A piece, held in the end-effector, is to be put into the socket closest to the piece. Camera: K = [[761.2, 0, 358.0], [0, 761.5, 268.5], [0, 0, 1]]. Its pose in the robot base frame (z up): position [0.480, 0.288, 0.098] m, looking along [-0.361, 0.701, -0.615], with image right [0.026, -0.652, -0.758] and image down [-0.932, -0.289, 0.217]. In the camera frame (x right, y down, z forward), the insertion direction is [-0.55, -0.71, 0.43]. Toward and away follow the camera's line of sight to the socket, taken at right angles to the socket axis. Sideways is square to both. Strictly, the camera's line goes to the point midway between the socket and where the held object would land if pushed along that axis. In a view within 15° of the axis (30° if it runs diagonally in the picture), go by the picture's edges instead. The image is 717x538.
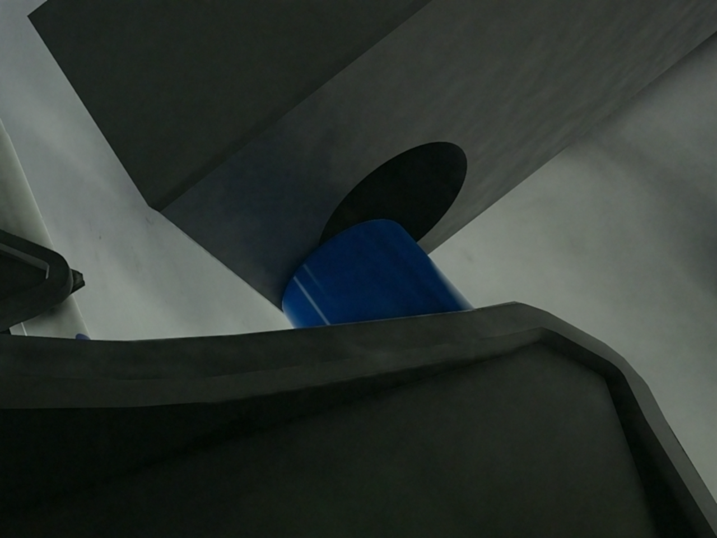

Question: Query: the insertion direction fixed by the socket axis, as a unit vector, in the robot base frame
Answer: [0.50, 0.87, 0.00]

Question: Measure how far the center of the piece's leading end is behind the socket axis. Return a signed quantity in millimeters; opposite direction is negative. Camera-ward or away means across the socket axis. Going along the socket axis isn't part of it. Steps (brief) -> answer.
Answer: Leading end at [343, 270], socket at [394, 212]
Gap along the axis ≈ 0.1 mm
Pushed straight in, it lands at [342, 269]
Its miss has a component of 12.1 px away from the viewer
Scale that way ≈ 4.74 px/mm
Offset = 12.1 / 4.74 = 2.6 mm
Final answer: 2.6

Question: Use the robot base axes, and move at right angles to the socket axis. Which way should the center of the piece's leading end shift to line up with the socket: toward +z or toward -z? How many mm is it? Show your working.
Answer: Move to the right ≈ 7.2 mm, along [0.61, -0.35, -0.71]
Move away from the viewer ≈ -2.6 mm, along [-0.61, 0.35, -0.71]
z: 7.2 × -0.71 + -2.6 × -0.71 = -3.3 mm
Final answer: -z, 3.3 mm

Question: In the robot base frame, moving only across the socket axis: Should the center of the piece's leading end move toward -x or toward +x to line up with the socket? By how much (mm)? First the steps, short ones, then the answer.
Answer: Move to the right ≈ 7.2 mm, along [0.61, -0.35, -0.71]
Move away from the viewer ≈ -2.6 mm, along [-0.61, 0.35, -0.71]
x: 7.2 × 0.61 + -2.6 × -0.61 = 6.0 mm
Final answer: +x, 6.0 mm

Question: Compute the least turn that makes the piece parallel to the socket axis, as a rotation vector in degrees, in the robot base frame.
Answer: [0, 0, 0]

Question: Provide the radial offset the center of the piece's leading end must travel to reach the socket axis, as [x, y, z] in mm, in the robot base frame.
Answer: [6.0, -3.4, -3.3]

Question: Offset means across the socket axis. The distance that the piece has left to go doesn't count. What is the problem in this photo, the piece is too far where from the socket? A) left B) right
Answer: A

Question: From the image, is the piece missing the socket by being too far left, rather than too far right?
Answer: Yes

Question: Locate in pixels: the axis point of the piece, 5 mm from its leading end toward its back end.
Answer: [372, 309]

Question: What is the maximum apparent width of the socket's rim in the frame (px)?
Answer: 183 px

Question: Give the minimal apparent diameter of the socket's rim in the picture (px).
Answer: 83 px

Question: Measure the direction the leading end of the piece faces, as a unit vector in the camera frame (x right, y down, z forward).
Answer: [-0.55, -0.71, 0.44]

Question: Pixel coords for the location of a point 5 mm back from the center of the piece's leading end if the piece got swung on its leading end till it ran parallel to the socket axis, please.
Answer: [372, 309]
